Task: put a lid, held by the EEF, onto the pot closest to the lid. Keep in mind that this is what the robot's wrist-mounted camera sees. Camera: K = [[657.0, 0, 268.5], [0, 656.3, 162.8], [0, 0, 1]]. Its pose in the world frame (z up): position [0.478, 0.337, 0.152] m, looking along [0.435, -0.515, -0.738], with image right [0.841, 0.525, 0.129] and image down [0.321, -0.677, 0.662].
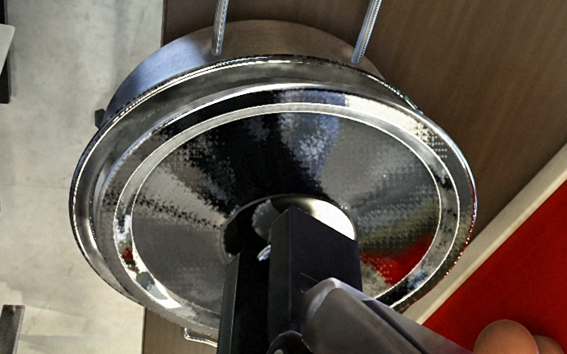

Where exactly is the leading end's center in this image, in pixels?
(286, 231)

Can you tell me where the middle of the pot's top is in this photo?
(262, 216)

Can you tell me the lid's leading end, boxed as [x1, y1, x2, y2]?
[97, 77, 474, 336]

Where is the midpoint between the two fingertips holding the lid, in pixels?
(288, 250)

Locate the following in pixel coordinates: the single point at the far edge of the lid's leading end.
(303, 334)

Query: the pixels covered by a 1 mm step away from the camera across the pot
2.6

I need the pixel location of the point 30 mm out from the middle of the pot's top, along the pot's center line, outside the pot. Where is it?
(277, 308)

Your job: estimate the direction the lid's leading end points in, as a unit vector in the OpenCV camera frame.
[-0.05, -0.67, 0.74]

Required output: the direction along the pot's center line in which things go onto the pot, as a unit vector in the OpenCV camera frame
[-0.13, -0.66, 0.74]

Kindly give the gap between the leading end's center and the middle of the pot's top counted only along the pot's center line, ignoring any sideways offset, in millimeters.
6.5 mm

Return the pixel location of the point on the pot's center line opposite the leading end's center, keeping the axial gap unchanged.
(265, 234)

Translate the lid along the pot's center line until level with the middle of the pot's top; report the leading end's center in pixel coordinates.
(283, 213)

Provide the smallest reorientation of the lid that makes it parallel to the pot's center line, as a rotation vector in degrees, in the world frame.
[-3, 4, 0]

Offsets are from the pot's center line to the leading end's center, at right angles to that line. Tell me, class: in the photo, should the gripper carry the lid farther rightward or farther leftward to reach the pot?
It should carry it farther leftward.

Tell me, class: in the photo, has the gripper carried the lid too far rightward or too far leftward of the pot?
It has carried it too far rightward.

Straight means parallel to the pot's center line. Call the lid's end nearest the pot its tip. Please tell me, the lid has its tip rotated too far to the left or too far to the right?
Too far to the right.

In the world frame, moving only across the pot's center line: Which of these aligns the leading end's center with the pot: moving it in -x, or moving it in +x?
-x

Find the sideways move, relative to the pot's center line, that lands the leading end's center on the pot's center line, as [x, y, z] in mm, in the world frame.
[-4.5, -3.3, 0.0]
